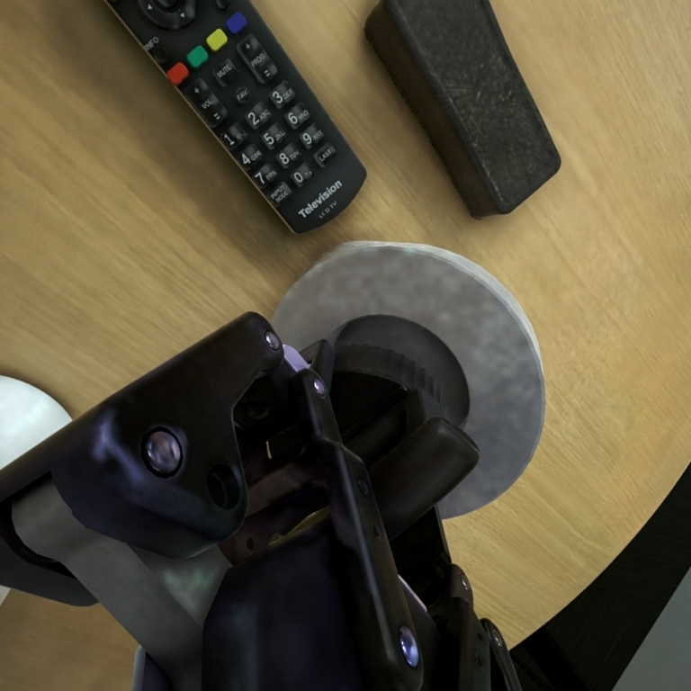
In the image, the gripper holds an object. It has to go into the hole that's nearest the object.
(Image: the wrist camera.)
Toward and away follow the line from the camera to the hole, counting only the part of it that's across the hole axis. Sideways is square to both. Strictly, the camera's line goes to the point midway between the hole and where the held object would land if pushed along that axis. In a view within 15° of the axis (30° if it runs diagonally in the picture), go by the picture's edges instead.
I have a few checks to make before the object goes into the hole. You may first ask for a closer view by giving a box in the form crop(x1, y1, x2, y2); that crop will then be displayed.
crop(270, 280, 550, 560)
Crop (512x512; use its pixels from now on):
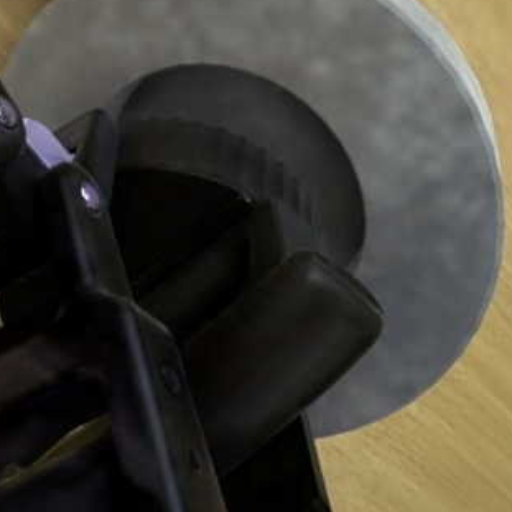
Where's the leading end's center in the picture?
[169, 253]
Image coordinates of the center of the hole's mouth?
[208, 210]
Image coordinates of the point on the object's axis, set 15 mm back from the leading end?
[161, 295]
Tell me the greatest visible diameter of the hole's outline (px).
305
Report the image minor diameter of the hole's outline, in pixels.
264
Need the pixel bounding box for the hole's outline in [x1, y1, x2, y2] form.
[76, 63, 365, 344]
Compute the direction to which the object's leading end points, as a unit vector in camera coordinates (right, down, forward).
[0.16, -0.42, 0.89]
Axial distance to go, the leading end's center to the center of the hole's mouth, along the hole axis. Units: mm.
10 mm
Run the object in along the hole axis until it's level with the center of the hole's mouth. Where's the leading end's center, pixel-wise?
[184, 235]
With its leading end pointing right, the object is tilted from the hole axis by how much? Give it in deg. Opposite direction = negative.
-16
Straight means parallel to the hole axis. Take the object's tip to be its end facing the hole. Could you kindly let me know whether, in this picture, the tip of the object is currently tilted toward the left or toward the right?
The tip is tilted toward the left.
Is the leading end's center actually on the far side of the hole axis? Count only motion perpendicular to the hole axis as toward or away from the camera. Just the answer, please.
Yes
